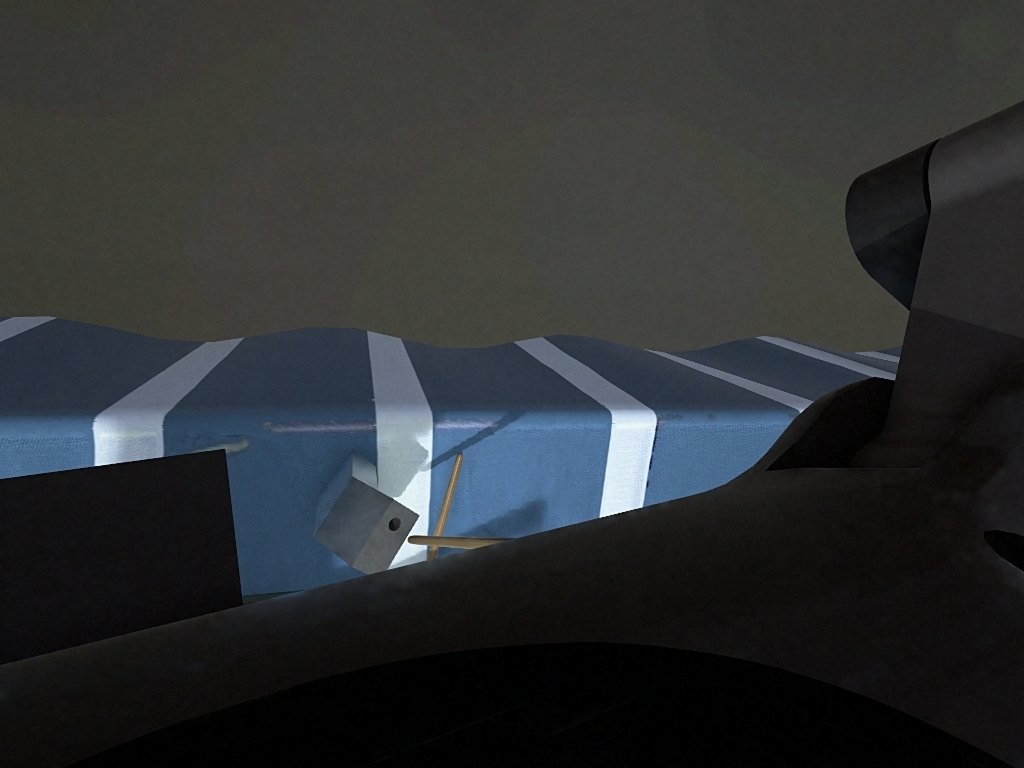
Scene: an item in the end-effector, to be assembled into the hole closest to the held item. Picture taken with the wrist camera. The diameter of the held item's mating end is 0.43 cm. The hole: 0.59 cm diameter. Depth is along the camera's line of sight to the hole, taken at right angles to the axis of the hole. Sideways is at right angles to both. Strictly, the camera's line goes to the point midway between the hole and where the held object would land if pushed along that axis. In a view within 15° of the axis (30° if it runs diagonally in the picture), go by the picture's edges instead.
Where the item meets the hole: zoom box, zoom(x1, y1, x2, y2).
zoom(370, 500, 470, 600)
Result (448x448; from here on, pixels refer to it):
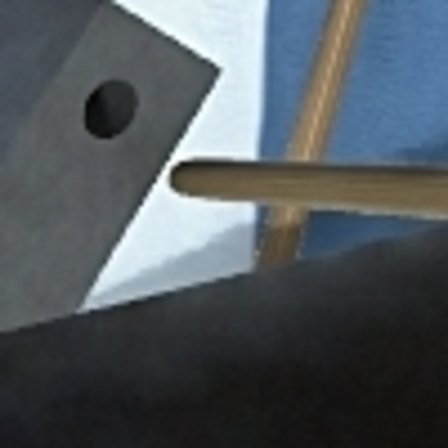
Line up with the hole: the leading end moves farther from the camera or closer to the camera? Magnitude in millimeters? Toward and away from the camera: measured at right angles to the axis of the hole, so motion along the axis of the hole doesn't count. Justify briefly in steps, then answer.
Leading end at [177, 177], hole at [110, 108]
Gap along the axis ≈ 0.5 mm
Pushed straight in, it lands at [174, 175]
Its miss has a component of 89.2 px farther from the camera
Scale that way ≈ 8.16 px/mm
Offset = 89.2 / 8.16 = 10.9 mm
Answer: Closer, 10.9 mm
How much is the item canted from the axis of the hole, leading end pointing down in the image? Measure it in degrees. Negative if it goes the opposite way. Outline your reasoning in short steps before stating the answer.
Leading end at [177, 177]
30 mm back along its center line: [371, 187]
If it were straight, that would be at [357, 289]
The difference has a component of 94.1 px up in the image
At about 11.69 px/mm, that's 94.1 / 11.69 = 8.0 mm
Its tail end leans asin(8.0 / 30) = 15° that way, so its leading end points down in the image
Answer: 15
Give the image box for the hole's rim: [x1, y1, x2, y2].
[83, 78, 137, 139]
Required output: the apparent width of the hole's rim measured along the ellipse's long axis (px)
65 px
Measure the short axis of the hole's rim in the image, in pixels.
49 px
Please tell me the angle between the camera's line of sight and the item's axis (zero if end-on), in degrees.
35 deg
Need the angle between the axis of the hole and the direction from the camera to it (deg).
37 deg
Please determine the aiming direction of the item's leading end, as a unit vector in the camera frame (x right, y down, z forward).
[-0.70, 0.15, 0.70]
